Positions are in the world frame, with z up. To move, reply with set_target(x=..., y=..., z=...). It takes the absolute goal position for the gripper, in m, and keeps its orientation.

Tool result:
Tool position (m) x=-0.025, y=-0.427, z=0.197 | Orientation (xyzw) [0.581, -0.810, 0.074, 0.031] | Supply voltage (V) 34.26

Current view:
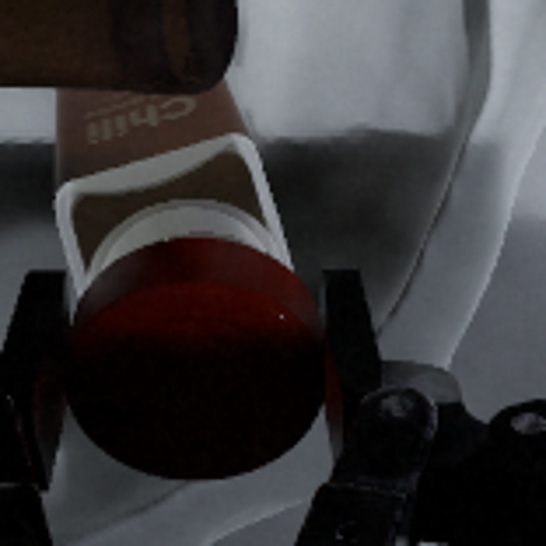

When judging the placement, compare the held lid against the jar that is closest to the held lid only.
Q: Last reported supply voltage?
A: 34.26 V
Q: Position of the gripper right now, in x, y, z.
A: x=-0.025, y=-0.427, z=0.197
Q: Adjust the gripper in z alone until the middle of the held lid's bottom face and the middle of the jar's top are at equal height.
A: set_target(x=-0.025, y=-0.427, z=0.191)
